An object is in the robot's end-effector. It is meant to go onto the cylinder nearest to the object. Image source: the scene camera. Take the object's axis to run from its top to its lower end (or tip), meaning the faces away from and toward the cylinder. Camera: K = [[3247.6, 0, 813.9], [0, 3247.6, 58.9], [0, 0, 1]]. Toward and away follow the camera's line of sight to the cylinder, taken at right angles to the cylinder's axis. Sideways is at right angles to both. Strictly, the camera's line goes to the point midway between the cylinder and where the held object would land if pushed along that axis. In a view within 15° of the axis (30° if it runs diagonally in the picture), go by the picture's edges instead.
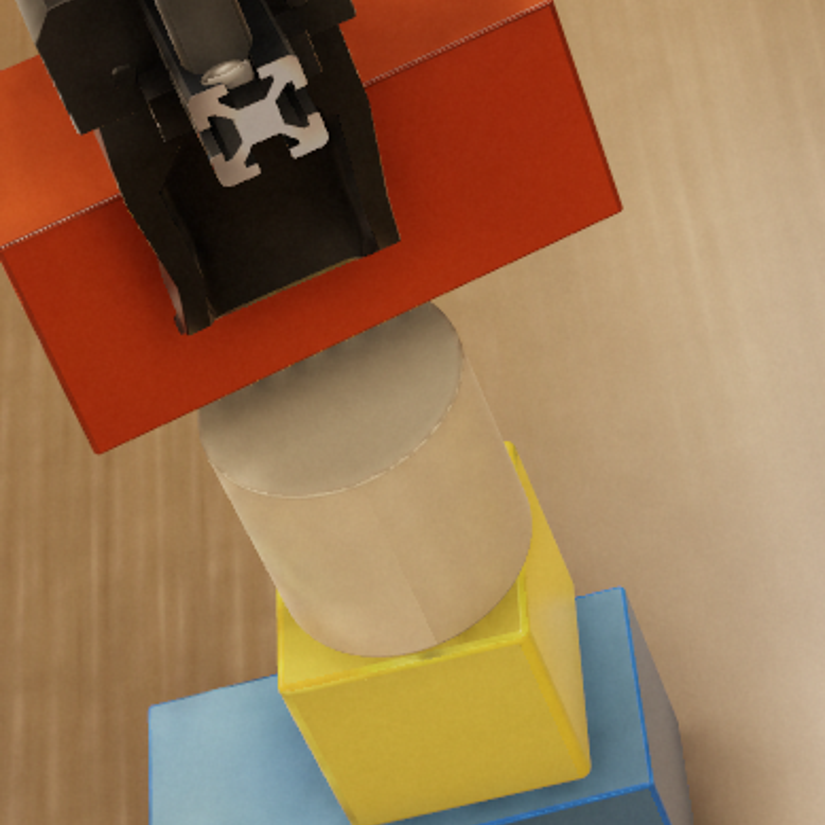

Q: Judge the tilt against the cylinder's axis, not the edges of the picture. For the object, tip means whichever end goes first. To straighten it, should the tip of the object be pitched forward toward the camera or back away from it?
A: The tip should be pitched back away from the camera.
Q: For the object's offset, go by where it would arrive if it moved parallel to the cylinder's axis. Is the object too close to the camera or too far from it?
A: Too far
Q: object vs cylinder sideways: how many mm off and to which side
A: 5.5 mm, right
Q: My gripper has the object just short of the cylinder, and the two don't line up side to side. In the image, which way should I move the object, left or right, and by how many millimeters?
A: Left, 5.5 mm
